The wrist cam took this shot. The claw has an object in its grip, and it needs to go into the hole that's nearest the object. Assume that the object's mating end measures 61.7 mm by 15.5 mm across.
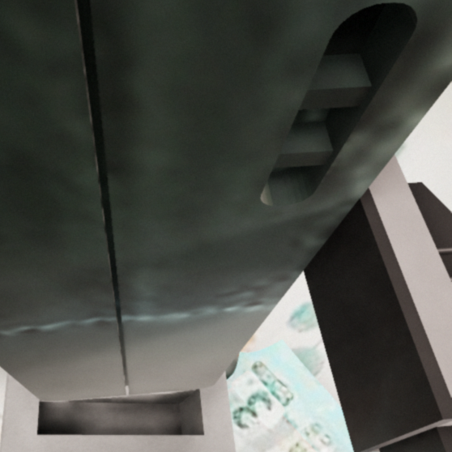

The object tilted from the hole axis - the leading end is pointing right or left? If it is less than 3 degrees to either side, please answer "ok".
right

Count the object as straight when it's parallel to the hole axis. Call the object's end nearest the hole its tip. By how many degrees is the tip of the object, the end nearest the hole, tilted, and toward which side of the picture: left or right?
13.0° to the right

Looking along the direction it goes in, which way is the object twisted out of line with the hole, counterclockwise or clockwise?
It's twisted 3.1° counterclockwise out of line.

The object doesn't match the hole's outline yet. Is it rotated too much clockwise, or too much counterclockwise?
It's rotated too much counterclockwise.

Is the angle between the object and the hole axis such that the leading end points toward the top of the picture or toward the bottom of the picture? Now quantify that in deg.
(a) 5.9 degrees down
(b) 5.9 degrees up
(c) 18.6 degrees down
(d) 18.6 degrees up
b

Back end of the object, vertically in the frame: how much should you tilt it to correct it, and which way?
5.9°, up

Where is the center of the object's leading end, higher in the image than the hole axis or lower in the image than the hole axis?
higher
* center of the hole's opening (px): [123, 409]
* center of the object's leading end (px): [126, 373]
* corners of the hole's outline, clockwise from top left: [40, 383], [199, 387], [204, 435], [37, 434]
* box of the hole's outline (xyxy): [37, 383, 204, 435]
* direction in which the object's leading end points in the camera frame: [-0.01, 0.42, 0.91]
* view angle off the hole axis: 17.5 degrees
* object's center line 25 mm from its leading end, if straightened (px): [141, 350]
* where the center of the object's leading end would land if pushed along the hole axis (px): [117, 386]
